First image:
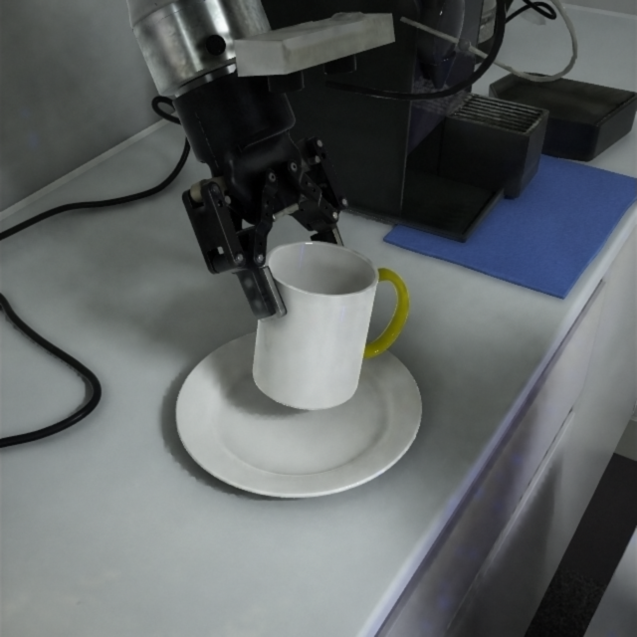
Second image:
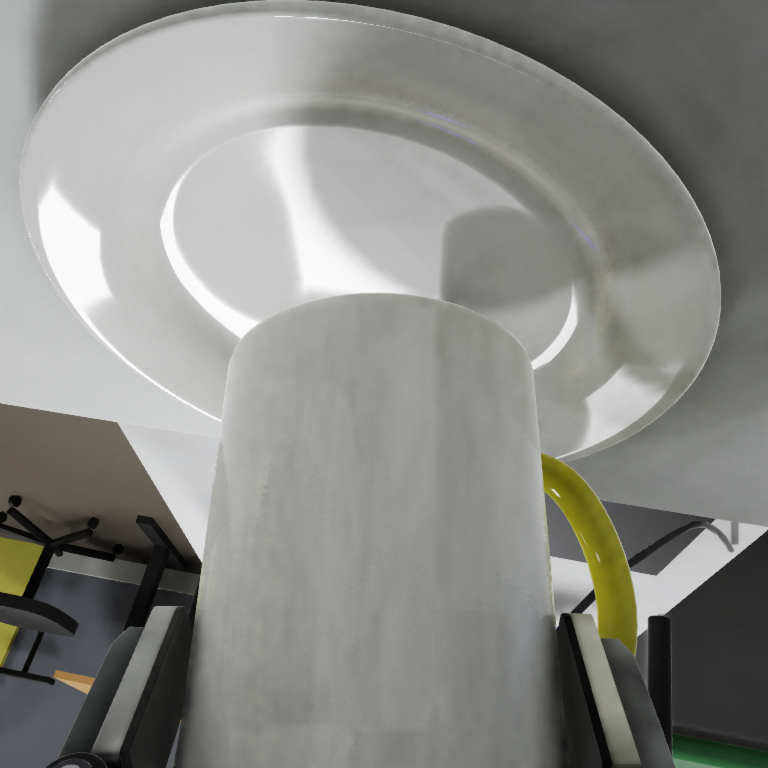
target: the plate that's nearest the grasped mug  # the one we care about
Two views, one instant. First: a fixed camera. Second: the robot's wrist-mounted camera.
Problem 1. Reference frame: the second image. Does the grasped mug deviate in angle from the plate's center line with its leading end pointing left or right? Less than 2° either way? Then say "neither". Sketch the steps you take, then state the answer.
Leading end at (380, 373)
50 mm back along its center line: (377, 555)
If it were straight, that would be at (340, 548)
The difference has a component of 37.5 px right
At about 4.19 px/mm, that's 37.5 / 4.19 = 8.9 mm
Its back end leans asin(8.9 / 50) = 10° that way, so its leading end points left
Answer: Left
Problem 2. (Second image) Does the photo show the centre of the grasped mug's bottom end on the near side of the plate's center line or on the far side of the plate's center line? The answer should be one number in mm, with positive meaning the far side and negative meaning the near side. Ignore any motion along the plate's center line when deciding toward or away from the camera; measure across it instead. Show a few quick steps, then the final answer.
The second image: leading end at (380, 373), plate at (357, 326)
The first image: leading end at (304, 379), plate at (298, 400)
Let g be the gap along the axis, d the offset away from the second image's camera, and s the offset to the right in the second image
s ≈ 9.5 mm
In the second image it looks 10.8 mm out along the axis: 0.82 g + 0.57 d - 0.02 s = 10.8
In the first image it looks 16.3 mm out along the axis: 0.73 g - 0.48 d + 0.49 s = 16.3
Solving: g = 14.7 mm, d = -1.9 mm
Answer: -1.9
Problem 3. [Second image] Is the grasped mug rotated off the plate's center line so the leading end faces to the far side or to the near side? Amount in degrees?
Near side, 2°
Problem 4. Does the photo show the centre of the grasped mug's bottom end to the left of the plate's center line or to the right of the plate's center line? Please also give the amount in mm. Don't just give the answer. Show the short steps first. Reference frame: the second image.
Leading end at (380, 373), plate at (357, 326)
Gap along the axis ≈ 14.7 mm
Pushed straight in, it lands at (390, 330)
Its miss has a component of 33.5 px right
Scale that way ≈ 3.54 px/mm
Offset = 33.5 / 3.54 = 9.5 mm
Answer: Right, 9.5 mm
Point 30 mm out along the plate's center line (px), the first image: (297, 371)
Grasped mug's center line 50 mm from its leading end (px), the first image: (313, 324)
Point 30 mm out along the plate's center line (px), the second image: (333, 417)
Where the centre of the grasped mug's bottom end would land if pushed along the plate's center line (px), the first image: (305, 393)
